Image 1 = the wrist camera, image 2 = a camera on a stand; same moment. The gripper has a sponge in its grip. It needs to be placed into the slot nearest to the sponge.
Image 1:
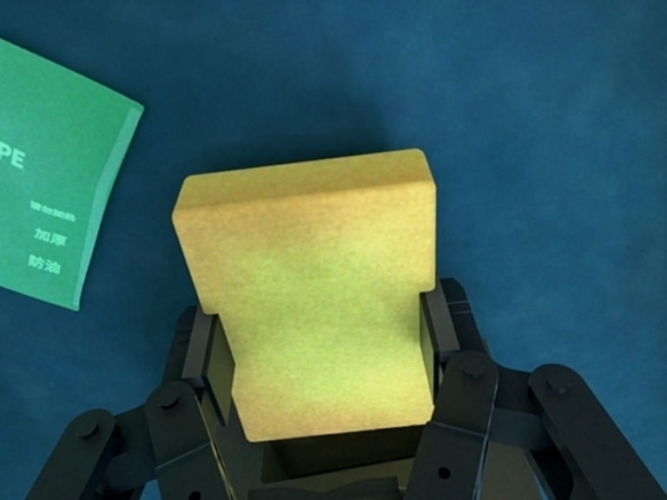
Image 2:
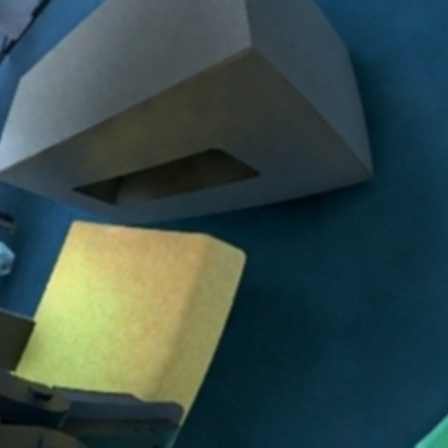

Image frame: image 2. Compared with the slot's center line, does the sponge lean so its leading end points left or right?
Right

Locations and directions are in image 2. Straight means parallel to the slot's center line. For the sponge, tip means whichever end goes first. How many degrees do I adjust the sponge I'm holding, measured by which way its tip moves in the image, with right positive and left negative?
-9.2°

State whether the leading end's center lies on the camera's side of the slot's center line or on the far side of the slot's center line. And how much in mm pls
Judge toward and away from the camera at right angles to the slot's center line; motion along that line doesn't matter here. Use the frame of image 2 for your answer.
0.0 mm

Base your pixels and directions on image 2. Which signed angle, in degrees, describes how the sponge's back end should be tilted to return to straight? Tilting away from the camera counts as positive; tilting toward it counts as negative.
-2.6°

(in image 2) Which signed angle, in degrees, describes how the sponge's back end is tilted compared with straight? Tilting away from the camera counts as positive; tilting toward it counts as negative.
+2.6°

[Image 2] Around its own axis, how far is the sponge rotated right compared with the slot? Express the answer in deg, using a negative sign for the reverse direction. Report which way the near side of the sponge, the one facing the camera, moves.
-0.4
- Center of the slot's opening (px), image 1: (351, 440)
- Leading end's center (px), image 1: (339, 411)
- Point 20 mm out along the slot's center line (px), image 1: (337, 406)
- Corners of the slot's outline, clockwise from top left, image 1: (265, 431), (438, 398), (449, 451), (259, 485)
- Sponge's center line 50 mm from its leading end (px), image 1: (320, 315)
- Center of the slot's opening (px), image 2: (153, 185)
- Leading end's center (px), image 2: (147, 234)
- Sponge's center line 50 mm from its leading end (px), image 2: (93, 376)
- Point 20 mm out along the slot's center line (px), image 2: (145, 242)
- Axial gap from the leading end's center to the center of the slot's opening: 17.4 mm
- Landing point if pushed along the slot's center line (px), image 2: (154, 185)
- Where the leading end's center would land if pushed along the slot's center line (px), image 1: (350, 440)

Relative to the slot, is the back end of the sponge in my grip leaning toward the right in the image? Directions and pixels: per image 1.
Yes

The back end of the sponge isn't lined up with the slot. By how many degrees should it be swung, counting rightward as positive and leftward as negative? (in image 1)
-6.4°

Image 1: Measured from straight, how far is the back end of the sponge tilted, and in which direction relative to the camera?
7.1°, toward the camera

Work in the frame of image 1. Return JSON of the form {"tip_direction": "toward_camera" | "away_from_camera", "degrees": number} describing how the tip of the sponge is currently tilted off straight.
{"tip_direction": "away_from_camera", "degrees": 7.1}
